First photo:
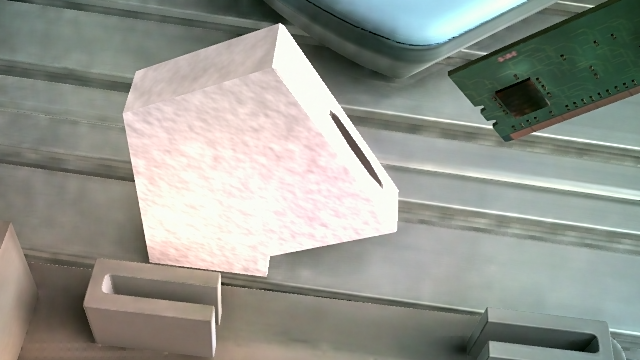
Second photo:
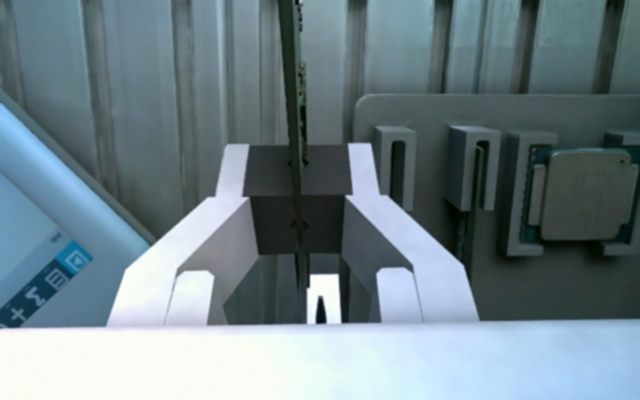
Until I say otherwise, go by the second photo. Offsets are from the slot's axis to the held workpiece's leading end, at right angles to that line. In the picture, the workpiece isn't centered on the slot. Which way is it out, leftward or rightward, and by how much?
Leftward, 6.1 mm
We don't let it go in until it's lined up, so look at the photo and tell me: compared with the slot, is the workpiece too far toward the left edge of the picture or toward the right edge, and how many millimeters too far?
Toward the left edge, 6.1 mm
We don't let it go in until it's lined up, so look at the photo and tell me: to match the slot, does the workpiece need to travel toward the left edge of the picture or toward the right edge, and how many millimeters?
Toward the right edge, 6.1 mm
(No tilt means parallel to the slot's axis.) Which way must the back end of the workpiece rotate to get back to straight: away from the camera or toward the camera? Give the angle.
Away from the camera, 11°
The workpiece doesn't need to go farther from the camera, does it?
No, it doesn't.
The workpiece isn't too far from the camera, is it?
Yes, it is.
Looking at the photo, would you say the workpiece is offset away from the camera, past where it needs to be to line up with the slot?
Yes
